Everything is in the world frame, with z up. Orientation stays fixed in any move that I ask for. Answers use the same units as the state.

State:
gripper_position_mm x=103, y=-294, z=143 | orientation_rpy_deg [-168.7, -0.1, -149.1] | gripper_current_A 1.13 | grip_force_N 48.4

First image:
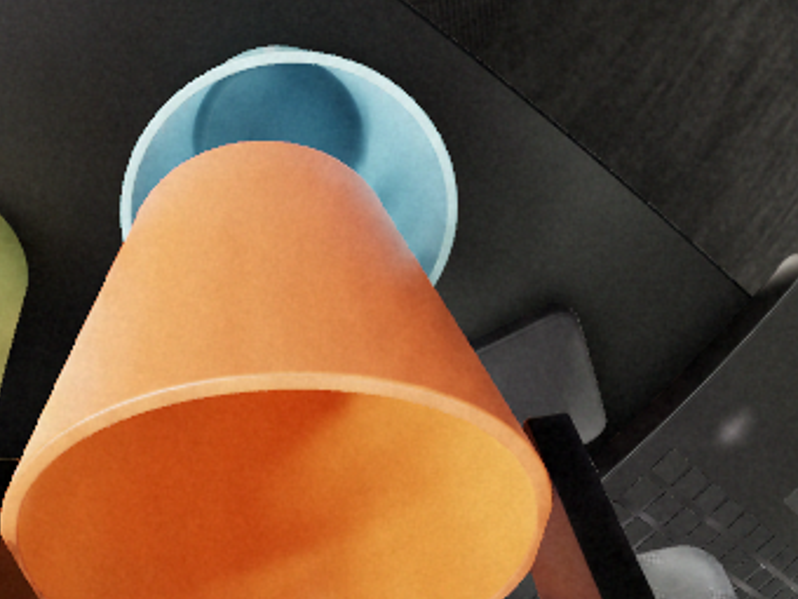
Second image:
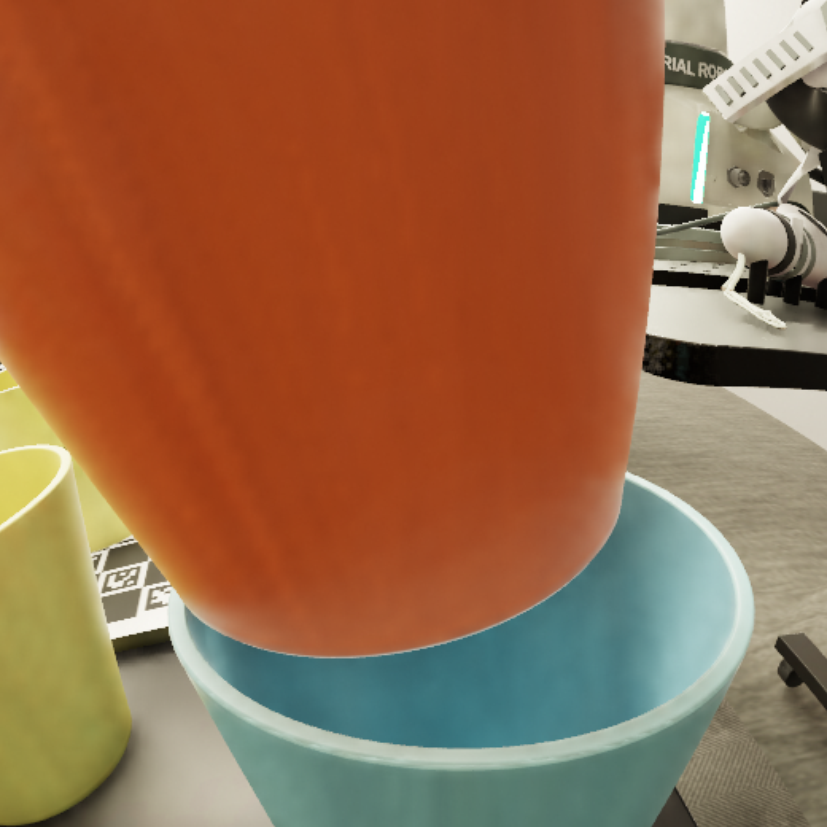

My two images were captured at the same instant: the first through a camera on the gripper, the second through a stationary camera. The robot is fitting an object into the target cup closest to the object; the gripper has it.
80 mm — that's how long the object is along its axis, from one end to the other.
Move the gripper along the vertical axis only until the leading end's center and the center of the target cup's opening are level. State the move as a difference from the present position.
x=0, y=0, z=-7
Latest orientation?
[-168.7, -0.1, -149.1]
